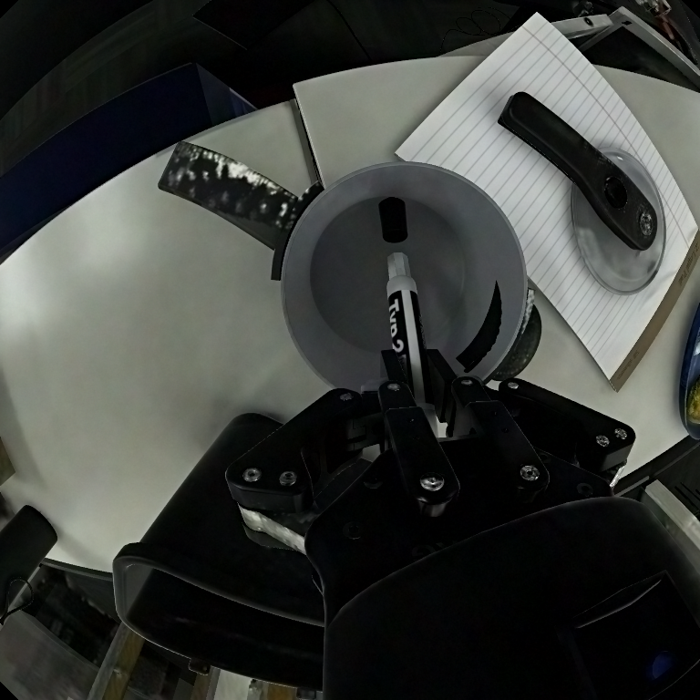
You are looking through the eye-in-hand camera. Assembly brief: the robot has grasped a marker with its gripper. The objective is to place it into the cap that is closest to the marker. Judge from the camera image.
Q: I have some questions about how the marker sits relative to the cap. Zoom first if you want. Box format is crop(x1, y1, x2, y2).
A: crop(340, 210, 480, 350)
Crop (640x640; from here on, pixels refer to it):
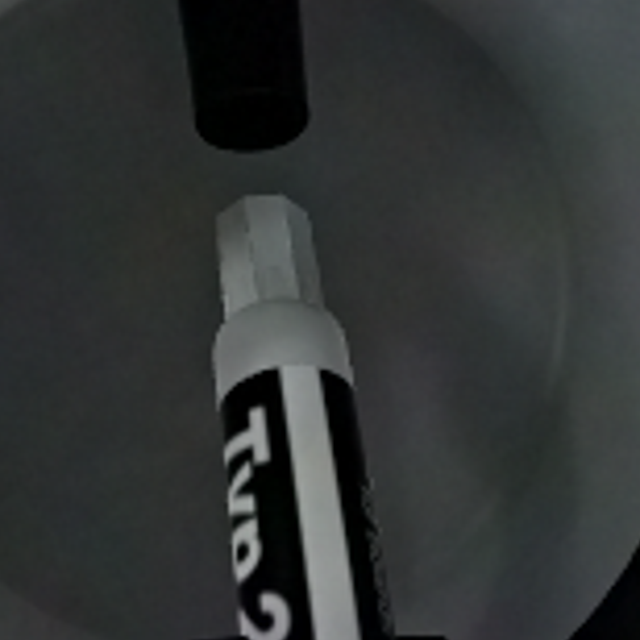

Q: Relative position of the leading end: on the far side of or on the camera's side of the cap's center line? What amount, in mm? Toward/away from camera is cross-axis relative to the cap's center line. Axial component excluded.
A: 3.7 mm to the far side

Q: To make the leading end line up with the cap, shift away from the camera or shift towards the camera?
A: Towards

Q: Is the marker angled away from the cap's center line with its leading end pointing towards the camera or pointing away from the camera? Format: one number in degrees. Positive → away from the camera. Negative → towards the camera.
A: 13

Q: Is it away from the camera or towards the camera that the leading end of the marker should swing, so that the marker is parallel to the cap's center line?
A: Towards
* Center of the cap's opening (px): x=252, y=122
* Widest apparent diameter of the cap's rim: 97 px
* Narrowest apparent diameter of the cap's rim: 53 px
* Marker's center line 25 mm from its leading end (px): x=283, y=373
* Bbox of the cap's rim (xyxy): [204, 94, 300, 148]
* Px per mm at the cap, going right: 7.3
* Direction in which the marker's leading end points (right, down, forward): [-0.03, -0.88, 0.46]
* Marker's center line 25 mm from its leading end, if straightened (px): x=277, y=395
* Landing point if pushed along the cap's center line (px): x=251, y=137
